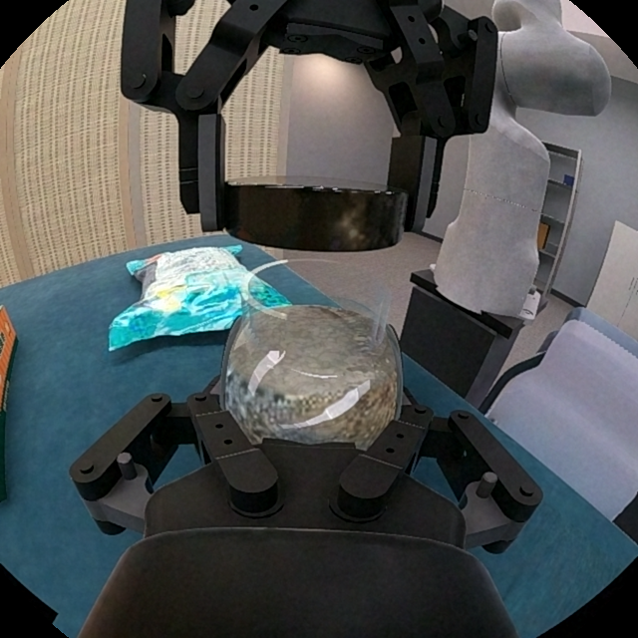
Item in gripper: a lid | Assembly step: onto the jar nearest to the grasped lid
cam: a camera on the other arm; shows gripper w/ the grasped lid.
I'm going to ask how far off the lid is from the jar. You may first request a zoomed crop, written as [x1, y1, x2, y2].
[140, 10, 470, 340]
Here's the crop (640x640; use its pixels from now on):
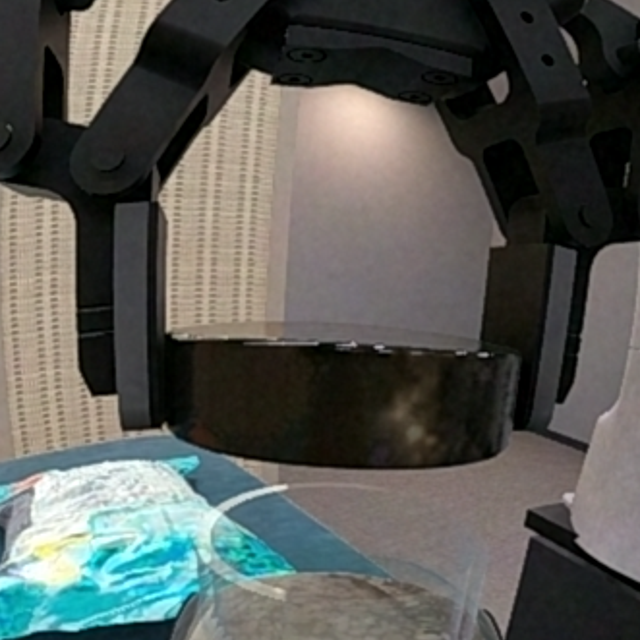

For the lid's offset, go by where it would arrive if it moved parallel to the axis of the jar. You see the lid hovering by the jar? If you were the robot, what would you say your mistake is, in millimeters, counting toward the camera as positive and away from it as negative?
-1.5 mm

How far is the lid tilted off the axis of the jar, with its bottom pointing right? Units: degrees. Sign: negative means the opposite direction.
0.3

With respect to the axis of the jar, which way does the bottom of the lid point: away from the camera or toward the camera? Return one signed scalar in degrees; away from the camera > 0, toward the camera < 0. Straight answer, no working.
0.2
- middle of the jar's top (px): (343,530)
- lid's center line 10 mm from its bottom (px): (341,368)
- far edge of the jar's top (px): (345,482)
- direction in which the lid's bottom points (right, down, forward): [-0.06, 0.85, 0.52]
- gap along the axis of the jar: 22.8 mm
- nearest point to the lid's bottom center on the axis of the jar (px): (351,421)
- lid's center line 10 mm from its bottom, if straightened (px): (341,368)
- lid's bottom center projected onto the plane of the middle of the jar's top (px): (331,526)
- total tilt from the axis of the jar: 0.4°
